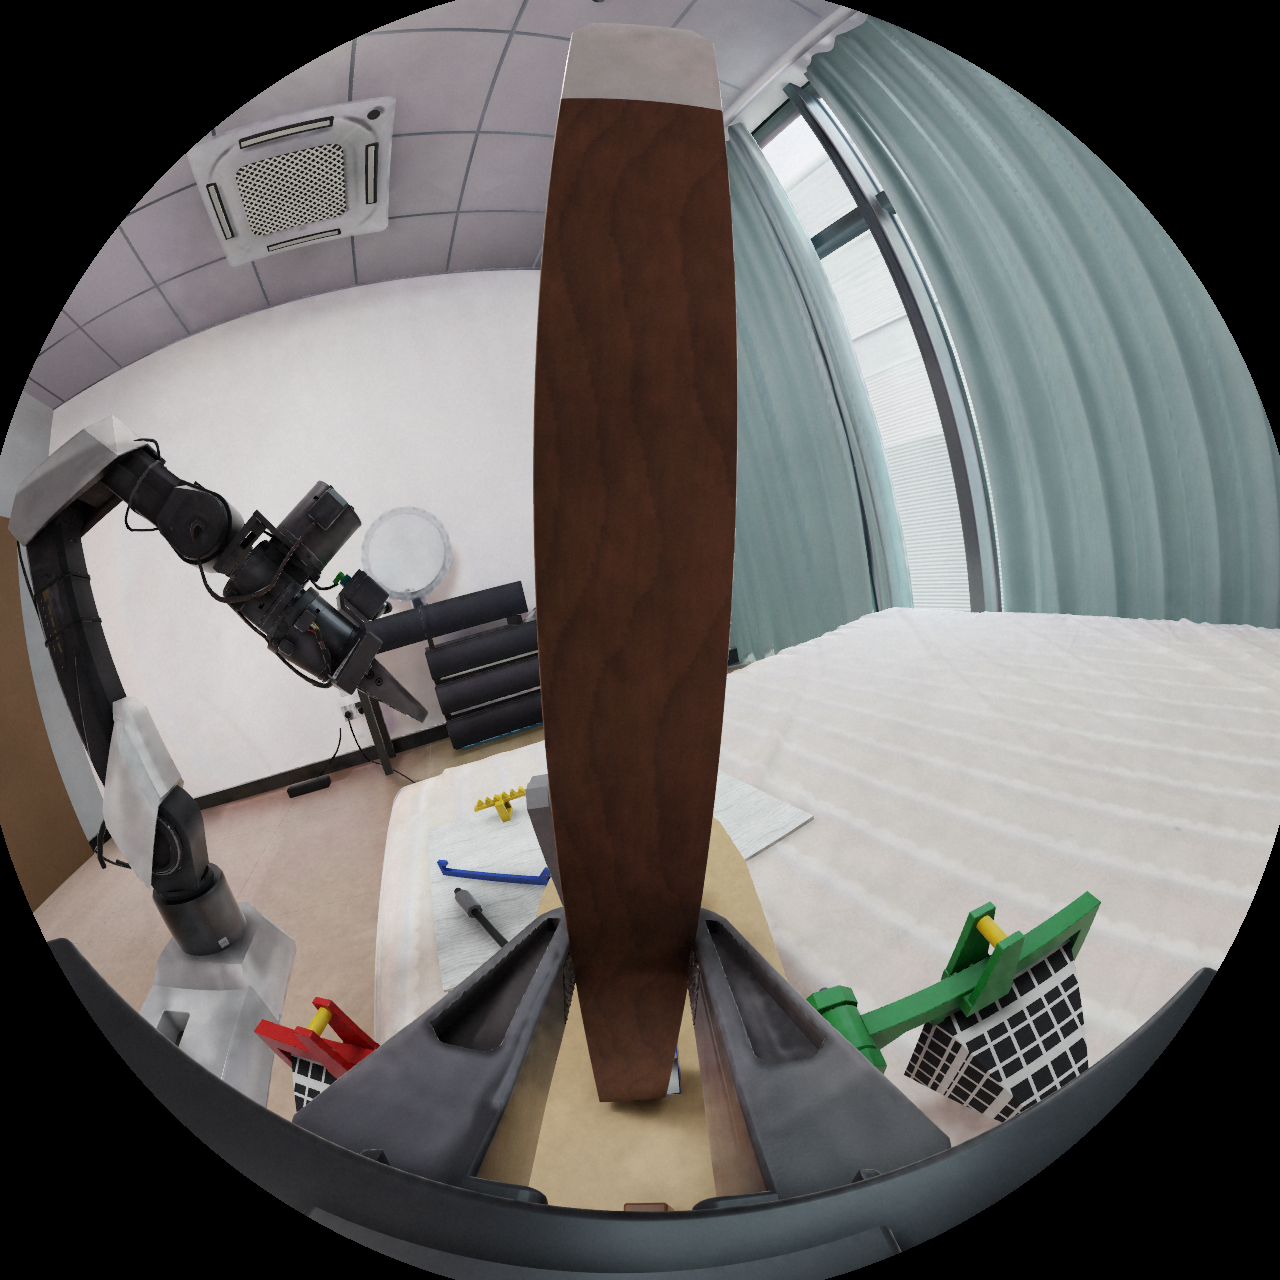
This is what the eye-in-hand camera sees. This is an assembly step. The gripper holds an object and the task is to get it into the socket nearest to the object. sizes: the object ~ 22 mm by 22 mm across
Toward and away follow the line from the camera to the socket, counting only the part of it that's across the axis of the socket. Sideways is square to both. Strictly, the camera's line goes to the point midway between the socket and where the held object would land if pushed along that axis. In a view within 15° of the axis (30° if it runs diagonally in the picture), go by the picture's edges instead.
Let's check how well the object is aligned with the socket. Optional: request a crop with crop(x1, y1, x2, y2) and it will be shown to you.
crop(510, 960, 750, 1200)
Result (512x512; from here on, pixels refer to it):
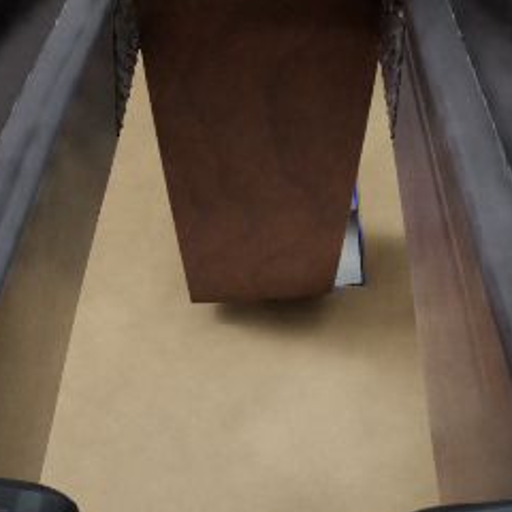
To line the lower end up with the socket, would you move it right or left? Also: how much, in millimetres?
Right, 7.2 mm
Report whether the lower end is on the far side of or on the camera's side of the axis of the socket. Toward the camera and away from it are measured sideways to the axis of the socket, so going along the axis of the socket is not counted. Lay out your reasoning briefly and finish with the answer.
Lower end at (255, 245), socket at (288, 217)
Gap along the axis ≈ 4.3 mm
Pushed straight in, it lands at (261, 255)
Its miss has a component of 24.9 px towards the camera
Scale that way ≈ 4.68 px/mm
Offset = 24.9 / 4.68 = 5.3 mm
=> Camera's side
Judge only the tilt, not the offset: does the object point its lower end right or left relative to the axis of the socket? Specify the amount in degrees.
Left, 9 deg
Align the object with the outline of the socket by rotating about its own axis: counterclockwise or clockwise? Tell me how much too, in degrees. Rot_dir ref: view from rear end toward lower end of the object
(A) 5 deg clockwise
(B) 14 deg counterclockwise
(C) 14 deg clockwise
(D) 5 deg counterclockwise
A
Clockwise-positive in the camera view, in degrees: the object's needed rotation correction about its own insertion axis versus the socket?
5°
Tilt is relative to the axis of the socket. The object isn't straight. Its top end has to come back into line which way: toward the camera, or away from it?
away
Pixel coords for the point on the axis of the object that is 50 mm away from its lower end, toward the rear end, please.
(254, 129)
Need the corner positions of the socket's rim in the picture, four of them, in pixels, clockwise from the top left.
(221, 154), (353, 139), (365, 283), (215, 296)
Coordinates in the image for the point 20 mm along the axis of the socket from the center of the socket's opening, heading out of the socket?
(261, 166)
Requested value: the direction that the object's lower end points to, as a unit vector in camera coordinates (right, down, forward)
[-0.01, 0.96, 0.29]
